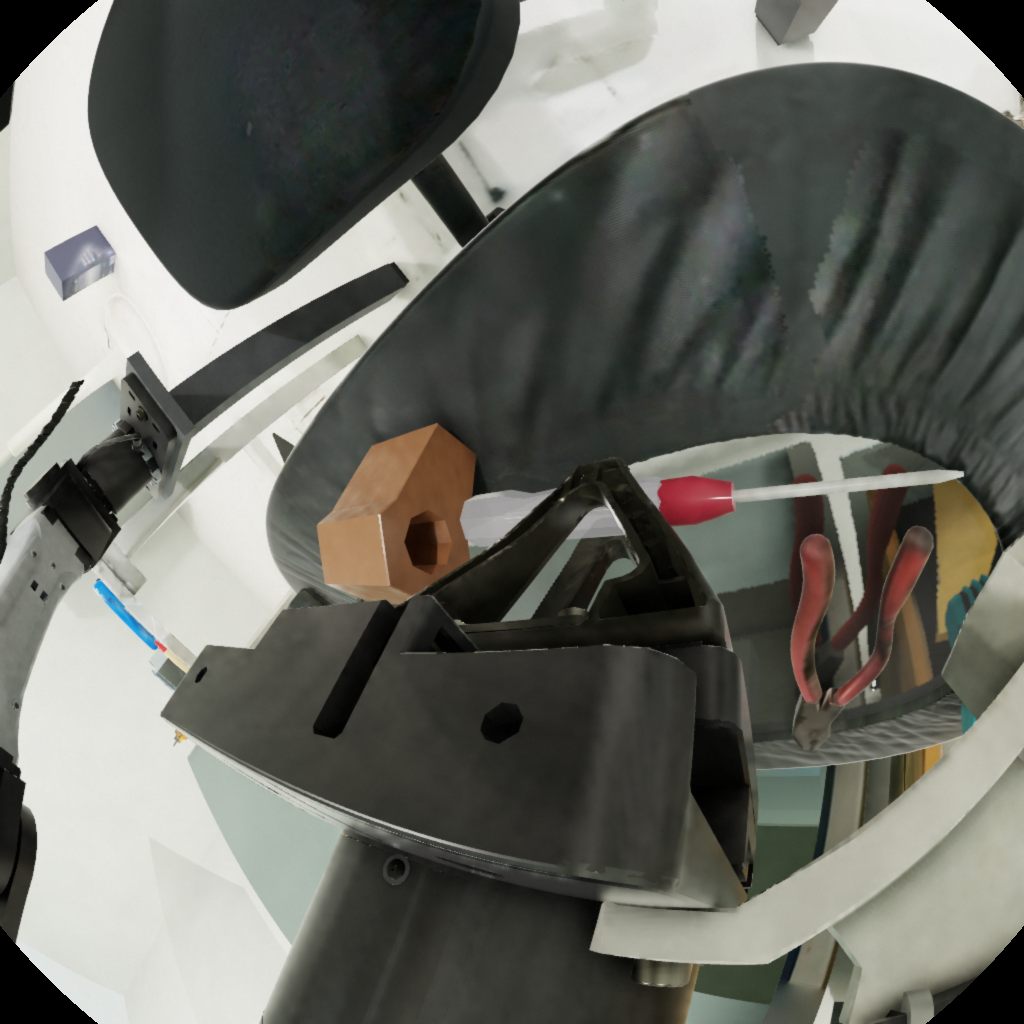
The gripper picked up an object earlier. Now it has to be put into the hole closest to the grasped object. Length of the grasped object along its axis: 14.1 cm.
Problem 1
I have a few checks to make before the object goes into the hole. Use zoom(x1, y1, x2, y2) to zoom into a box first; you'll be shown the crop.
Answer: zoom(350, 340, 720, 710)
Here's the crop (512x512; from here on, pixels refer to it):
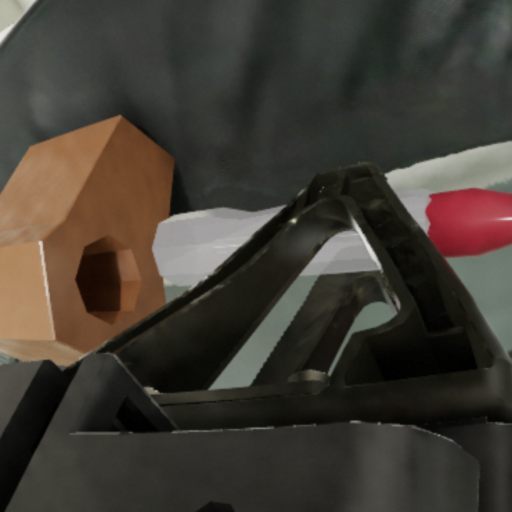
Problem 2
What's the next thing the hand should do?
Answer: Shift the object 5.6 mm down in the image. Then guide it straight in.
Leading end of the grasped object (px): (169, 250)
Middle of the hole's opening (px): (109, 279)
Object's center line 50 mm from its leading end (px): (366, 232)
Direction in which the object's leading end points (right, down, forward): [-0.80, 0.08, 0.59]
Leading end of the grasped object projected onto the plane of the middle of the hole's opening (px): (105, 258)
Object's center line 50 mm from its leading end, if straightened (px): (364, 226)
